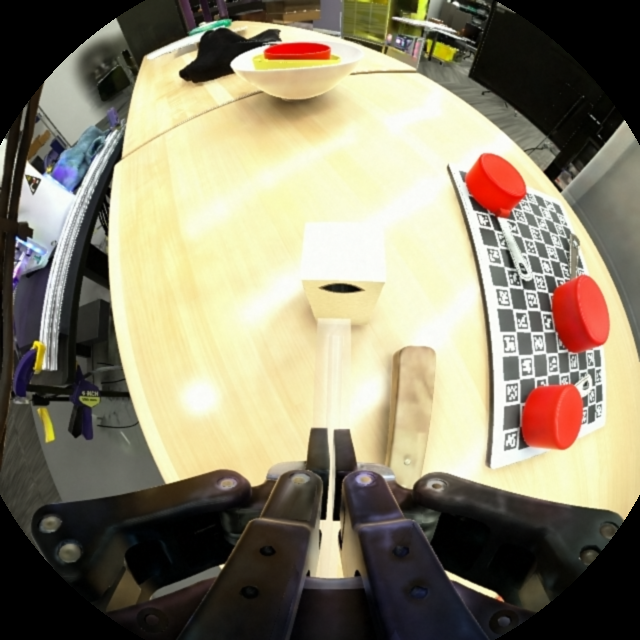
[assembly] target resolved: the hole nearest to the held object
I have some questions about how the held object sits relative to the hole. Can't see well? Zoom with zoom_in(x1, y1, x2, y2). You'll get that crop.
zoom_in(210, 260, 410, 460)
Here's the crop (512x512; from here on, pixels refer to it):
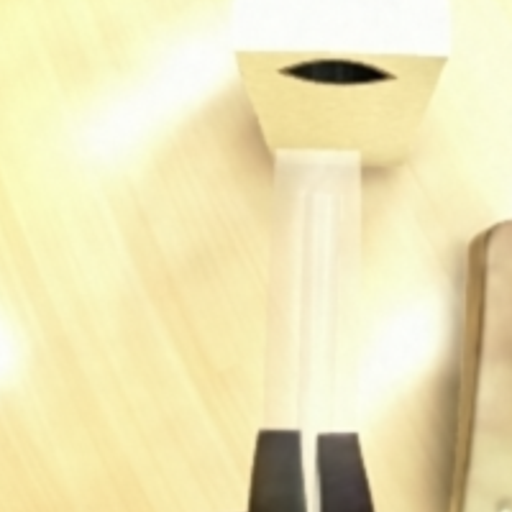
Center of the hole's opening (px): (337, 72)
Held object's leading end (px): (317, 149)
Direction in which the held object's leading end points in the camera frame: [0.02, -1.00, 0.01]
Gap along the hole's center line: 16 mm
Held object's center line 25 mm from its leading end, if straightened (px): (311, 306)
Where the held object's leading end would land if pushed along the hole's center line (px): (321, 60)
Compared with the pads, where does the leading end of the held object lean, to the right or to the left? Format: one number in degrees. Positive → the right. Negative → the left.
0
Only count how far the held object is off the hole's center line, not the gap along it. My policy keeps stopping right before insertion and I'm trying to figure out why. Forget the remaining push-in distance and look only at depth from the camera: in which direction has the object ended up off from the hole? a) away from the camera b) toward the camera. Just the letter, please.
b
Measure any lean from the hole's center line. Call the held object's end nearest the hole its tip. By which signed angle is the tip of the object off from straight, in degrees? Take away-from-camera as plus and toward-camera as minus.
-14°
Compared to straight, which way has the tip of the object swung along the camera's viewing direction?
Toward the camera
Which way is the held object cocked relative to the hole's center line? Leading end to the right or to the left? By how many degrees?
1° left
